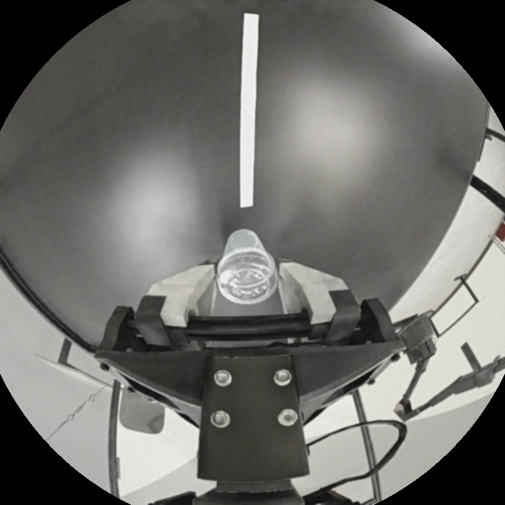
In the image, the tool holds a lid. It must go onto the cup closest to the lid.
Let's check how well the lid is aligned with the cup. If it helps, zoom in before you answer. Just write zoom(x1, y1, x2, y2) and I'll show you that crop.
zoom(190, 220, 300, 330)
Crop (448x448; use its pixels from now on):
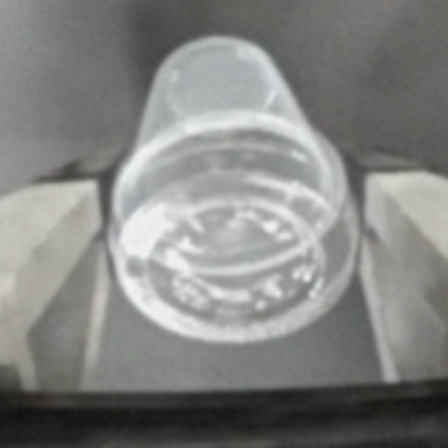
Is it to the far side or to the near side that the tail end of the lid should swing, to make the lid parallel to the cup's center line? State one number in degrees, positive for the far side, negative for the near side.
6
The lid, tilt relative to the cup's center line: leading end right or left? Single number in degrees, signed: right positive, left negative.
4
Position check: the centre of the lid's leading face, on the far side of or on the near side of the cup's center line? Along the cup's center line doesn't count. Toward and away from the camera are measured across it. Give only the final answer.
far side
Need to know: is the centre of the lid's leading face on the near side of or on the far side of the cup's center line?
far side
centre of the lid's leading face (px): (234, 239)
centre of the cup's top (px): (230, 204)
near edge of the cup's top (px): (220, 114)
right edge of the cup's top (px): (347, 190)
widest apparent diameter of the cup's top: 236 px
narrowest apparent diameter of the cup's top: 161 px
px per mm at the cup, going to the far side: 3.7
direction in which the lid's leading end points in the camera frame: [-0.04, -0.58, 0.81]
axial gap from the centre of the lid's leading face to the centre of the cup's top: 4 mm
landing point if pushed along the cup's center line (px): (232, 221)
